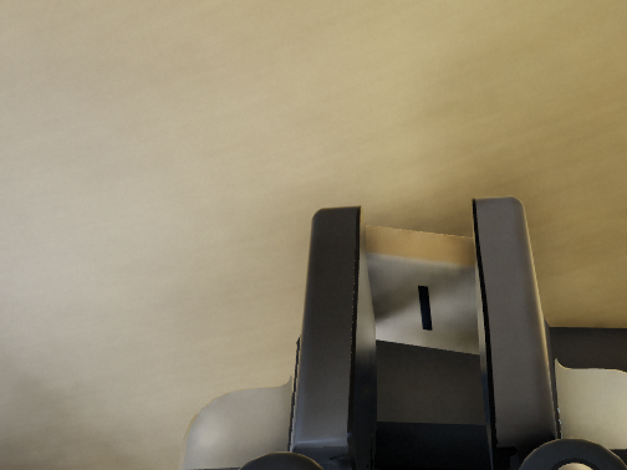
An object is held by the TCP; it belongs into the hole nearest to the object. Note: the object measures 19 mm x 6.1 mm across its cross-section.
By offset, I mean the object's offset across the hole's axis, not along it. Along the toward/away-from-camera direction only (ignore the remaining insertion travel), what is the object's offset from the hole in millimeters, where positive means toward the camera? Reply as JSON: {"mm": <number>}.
{"mm": -10.3}
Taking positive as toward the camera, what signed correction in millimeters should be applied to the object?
+10.3 mm
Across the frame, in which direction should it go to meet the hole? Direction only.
left
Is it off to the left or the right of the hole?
right
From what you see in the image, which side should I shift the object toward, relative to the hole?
The left
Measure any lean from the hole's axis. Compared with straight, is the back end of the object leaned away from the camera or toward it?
Toward the camera
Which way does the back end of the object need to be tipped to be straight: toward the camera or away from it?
The back end needs to be tipped away from the camera.
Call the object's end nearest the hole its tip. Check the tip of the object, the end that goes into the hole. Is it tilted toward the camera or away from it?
Away from it
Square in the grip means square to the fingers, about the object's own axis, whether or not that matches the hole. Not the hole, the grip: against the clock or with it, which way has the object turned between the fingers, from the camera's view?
with
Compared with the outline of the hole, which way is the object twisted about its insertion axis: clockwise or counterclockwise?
It's twisted clockwise.
